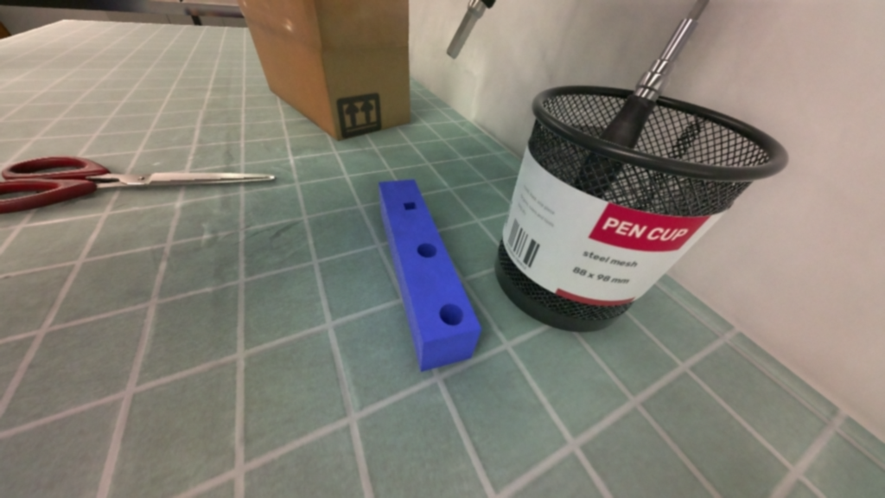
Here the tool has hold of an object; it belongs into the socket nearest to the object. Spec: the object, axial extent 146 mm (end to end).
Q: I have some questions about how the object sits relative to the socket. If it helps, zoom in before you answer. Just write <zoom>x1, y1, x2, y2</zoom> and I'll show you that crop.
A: <zoom>260, 0, 700, 440</zoom>
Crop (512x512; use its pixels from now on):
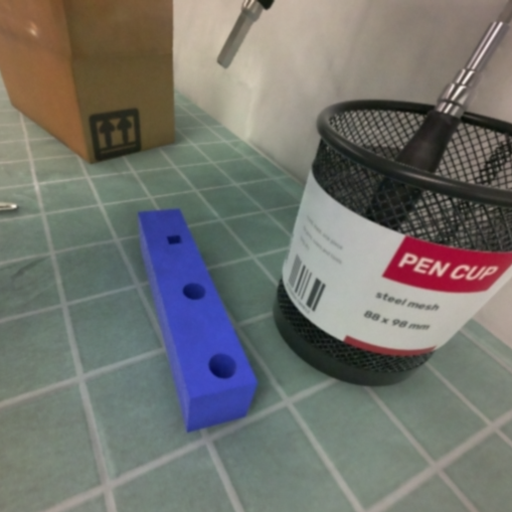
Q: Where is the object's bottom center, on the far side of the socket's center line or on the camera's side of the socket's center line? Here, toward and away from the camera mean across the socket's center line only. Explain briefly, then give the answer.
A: Bottom at (221, 65), socket at (194, 291)
Gap along the axis ≈ 84.9 mm
Pushed straight in, it lands at (201, 286)
Its miss has a component of 5.6 px away from the camera
Scale that way ≈ 1.52 px/mm
Offset = 5.6 / 1.52 = 3.7 mm
Final answer: Far side
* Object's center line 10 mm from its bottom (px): (242, 26)
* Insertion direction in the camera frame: [-0.09, 0.72, 0.69]
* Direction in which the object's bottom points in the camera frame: [-0.54, 0.64, 0.54]
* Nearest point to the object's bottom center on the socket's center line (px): (210, 67)
